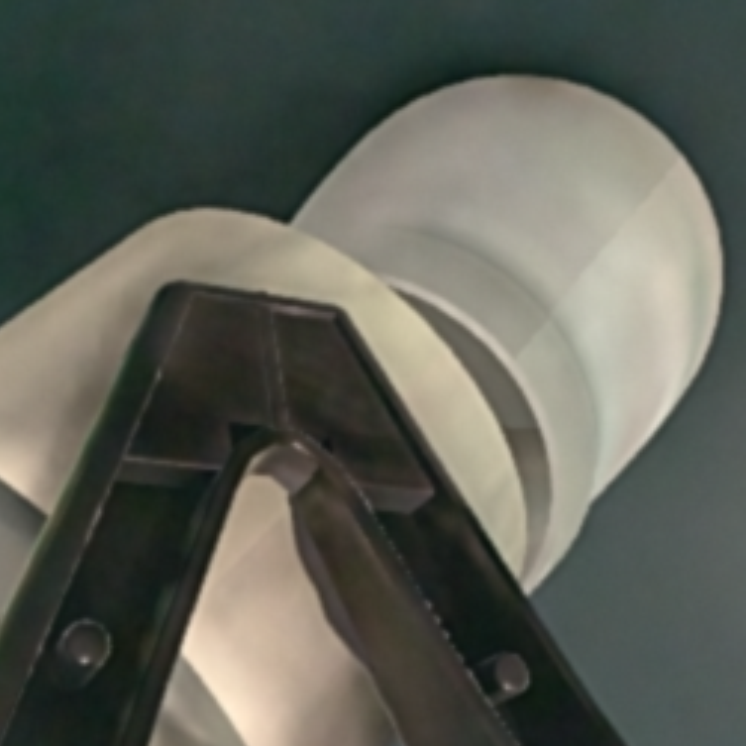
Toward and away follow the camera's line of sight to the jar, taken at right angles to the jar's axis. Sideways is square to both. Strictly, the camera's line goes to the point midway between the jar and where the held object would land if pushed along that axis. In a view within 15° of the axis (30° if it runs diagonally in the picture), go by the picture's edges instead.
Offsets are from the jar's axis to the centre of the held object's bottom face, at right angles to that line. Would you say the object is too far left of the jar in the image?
Yes
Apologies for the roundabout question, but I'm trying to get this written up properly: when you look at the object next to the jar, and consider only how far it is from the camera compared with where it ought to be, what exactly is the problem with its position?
It's too close to the camera
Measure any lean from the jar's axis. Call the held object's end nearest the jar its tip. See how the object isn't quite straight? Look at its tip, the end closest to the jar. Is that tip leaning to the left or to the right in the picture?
Right
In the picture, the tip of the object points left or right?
right
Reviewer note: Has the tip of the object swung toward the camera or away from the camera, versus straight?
The tip has swung 23° toward the camera.
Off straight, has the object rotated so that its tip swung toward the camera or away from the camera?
Toward the camera
